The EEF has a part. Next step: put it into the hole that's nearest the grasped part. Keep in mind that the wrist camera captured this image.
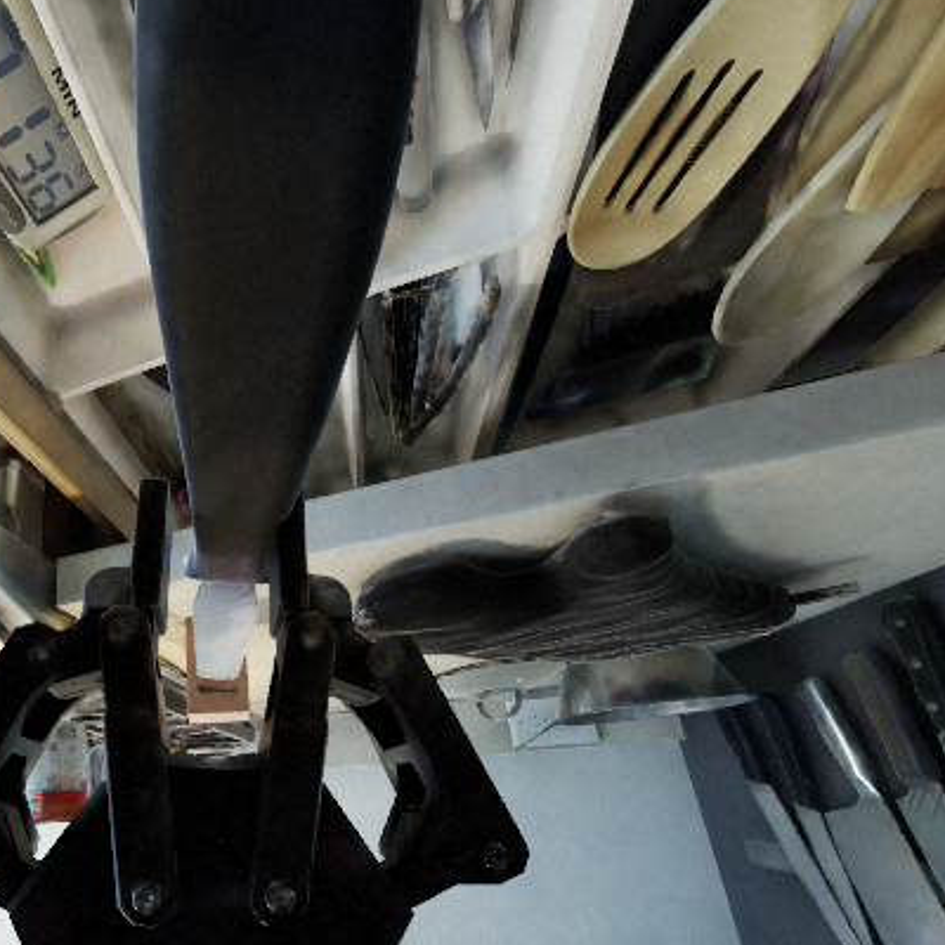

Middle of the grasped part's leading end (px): (217, 678)
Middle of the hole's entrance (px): (217, 688)
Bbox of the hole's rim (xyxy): [196, 683, 237, 693]
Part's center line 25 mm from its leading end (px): (218, 668)

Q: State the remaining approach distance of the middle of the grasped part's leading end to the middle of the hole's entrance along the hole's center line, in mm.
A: Unclear from nearly end-on: about 33 to 71 mm. A look from the side would settle it.
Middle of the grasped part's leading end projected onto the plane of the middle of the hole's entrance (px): (217, 695)

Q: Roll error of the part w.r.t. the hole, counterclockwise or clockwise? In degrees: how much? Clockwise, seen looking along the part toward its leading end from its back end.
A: 5 degrees clockwise

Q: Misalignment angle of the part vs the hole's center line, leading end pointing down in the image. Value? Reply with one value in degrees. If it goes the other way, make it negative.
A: -1

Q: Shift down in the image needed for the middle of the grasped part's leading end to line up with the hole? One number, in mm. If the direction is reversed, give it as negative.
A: -5.5

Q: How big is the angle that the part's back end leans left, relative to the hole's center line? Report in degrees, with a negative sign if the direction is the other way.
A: -1
